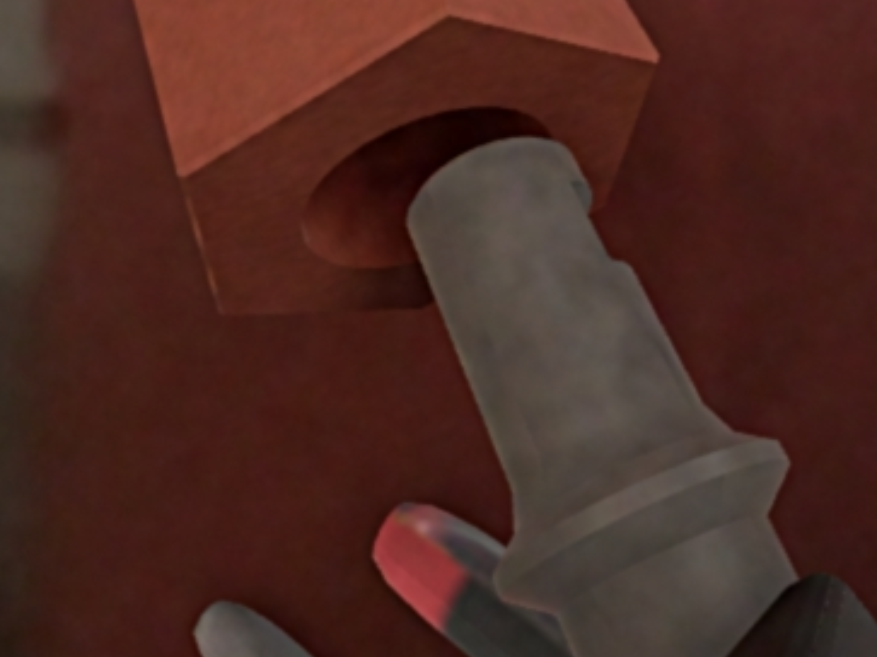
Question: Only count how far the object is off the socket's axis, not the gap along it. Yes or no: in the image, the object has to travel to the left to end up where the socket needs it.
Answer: Yes

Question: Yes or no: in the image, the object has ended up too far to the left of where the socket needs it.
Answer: No
